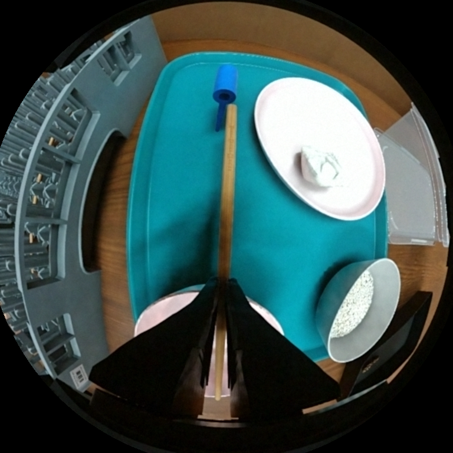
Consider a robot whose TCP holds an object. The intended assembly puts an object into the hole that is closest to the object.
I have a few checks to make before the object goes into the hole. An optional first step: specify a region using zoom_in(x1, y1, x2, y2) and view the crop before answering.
zoom_in(180, 60, 280, 160)
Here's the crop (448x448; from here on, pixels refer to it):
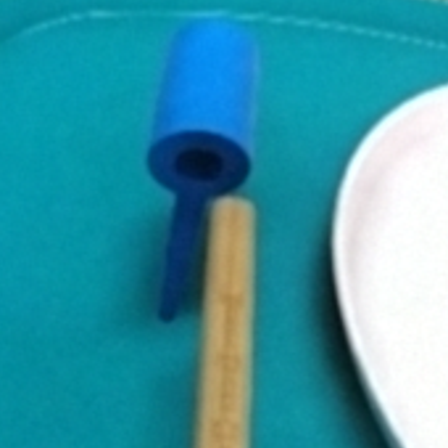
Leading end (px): [232, 209]
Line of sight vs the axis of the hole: 43.6°
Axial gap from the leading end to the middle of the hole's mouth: 8.0 mm
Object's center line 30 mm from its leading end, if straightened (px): [221, 349]
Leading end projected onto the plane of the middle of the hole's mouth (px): [235, 178]
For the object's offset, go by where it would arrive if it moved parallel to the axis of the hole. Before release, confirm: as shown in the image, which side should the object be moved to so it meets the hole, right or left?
Left
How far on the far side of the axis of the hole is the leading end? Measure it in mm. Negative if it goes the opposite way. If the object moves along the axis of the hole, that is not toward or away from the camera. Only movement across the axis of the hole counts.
2.6
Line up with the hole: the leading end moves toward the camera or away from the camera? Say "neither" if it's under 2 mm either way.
Toward
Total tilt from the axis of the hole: 2.0°
